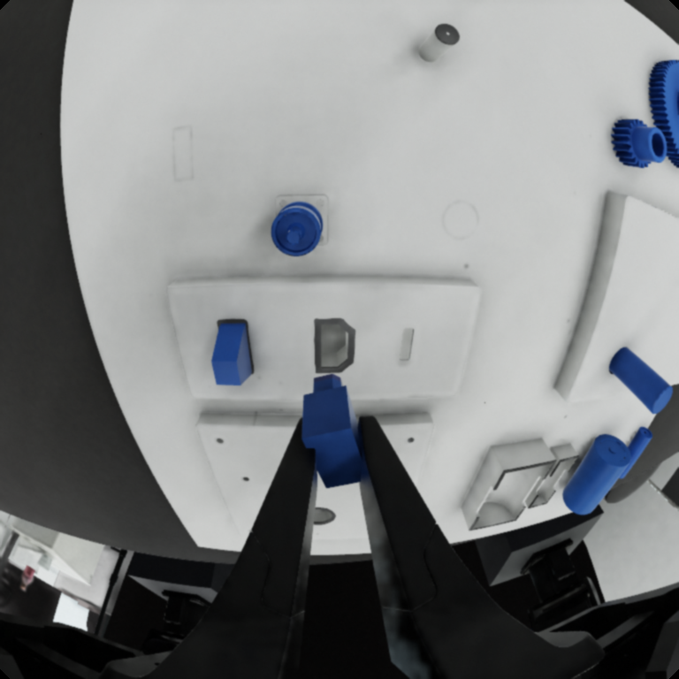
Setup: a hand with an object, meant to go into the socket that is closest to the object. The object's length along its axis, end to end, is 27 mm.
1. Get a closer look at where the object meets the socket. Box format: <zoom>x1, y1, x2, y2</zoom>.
<zoom>240, 300, 440, 500</zoom>
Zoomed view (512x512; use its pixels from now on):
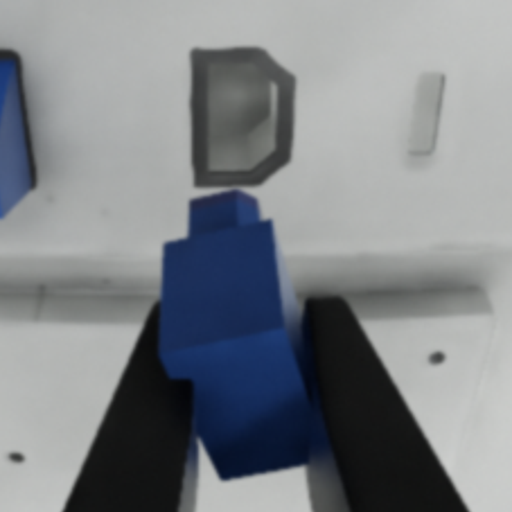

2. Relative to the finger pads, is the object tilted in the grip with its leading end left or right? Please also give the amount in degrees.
0.1° left

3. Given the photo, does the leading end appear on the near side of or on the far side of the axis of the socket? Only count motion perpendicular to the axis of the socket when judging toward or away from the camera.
far side

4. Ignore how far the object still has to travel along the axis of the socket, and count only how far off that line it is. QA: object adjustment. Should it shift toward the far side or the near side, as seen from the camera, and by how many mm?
Near side, 3.6 mm

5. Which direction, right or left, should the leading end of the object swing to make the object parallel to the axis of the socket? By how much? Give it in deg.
0.6° right

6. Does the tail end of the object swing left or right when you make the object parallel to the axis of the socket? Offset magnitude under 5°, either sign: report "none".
none

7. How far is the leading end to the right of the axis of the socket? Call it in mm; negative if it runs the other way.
-1.4

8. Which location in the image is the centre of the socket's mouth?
(242, 120)

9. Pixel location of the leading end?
(238, 245)

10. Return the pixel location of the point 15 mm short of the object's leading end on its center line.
(244, 330)

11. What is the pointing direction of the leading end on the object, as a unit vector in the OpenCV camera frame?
[-0.06, -0.48, 0.88]

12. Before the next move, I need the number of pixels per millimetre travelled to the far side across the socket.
6.0

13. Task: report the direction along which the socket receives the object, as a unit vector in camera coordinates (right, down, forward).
[-0.04, -0.48, 0.88]

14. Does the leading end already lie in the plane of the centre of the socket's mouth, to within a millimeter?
no

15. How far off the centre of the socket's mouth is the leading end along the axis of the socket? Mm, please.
24.3 mm

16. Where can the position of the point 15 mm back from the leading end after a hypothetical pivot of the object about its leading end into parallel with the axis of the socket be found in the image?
(242, 330)

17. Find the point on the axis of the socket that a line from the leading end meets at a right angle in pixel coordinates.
(248, 221)

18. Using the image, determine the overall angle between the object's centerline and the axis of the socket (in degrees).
0.6
